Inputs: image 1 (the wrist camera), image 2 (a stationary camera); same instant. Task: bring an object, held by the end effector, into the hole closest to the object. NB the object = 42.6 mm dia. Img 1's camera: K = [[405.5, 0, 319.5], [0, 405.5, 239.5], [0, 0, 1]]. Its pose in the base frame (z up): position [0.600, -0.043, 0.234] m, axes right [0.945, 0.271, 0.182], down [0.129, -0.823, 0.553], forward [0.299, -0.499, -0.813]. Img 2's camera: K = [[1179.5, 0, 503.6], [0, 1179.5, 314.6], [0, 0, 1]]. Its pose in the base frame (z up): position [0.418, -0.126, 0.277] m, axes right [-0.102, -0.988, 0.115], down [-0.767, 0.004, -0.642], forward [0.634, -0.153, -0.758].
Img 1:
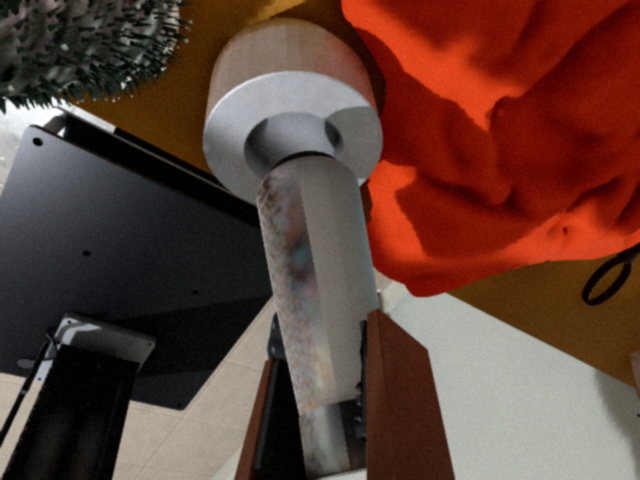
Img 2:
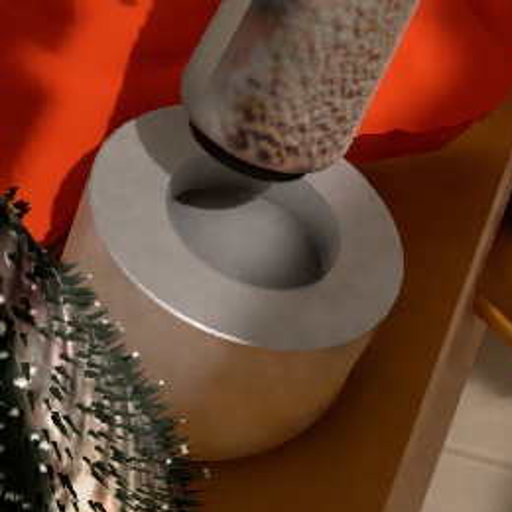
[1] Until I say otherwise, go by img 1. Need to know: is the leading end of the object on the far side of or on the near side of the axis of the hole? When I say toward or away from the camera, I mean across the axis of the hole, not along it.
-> Near side

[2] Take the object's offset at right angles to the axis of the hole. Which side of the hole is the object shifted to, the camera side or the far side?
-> The camera side, 9 mm.

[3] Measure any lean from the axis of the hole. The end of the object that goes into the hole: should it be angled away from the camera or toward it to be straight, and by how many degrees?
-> Away from the camera, 6°

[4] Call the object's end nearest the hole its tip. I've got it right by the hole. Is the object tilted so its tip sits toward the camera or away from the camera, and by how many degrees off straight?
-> Tip toward the camera, 6°

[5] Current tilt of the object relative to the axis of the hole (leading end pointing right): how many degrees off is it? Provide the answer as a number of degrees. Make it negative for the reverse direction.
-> -5
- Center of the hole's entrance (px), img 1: (294, 153)
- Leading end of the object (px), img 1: (304, 176)
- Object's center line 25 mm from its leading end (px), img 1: (313, 225)
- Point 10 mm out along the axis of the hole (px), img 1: (295, 168)
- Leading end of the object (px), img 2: (251, 141)
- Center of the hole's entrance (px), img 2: (256, 218)
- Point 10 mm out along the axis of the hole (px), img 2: (268, 192)
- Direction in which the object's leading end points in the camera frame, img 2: [-0.50, 0.67, 0.55]
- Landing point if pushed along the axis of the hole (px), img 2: (221, 206)
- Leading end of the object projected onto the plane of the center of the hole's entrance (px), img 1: (302, 138)

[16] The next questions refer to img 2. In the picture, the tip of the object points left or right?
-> left

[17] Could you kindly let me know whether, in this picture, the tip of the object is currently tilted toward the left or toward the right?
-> The tip is tilted toward the left.

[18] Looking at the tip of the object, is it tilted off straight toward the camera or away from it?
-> Toward

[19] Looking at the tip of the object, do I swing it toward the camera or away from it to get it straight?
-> Away
